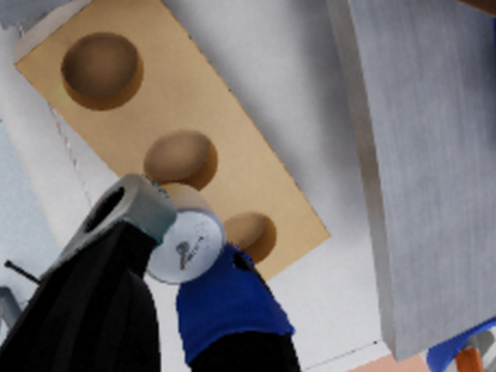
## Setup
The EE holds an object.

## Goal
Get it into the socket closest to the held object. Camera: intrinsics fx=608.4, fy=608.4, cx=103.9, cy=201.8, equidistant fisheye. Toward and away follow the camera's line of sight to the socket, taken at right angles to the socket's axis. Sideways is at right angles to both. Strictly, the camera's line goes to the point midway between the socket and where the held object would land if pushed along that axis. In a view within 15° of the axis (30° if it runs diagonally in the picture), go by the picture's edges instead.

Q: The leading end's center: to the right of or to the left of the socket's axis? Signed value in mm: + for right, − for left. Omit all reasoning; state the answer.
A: -10.3

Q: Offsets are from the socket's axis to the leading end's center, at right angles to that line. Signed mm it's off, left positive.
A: 10.3 mm

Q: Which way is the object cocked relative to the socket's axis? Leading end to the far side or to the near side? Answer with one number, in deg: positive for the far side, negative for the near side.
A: 0

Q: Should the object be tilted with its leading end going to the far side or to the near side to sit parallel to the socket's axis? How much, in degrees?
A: 0°

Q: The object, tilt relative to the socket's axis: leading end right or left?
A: left
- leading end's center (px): (168, 220)
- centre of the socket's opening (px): (181, 164)
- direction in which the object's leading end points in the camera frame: [-0.19, -0.46, 0.87]
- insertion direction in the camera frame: [-0.10, -0.50, 0.86]
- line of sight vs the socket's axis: 30°
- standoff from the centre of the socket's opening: 33.1 mm
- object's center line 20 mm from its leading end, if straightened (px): (182, 261)
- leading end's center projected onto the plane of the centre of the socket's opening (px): (149, 168)
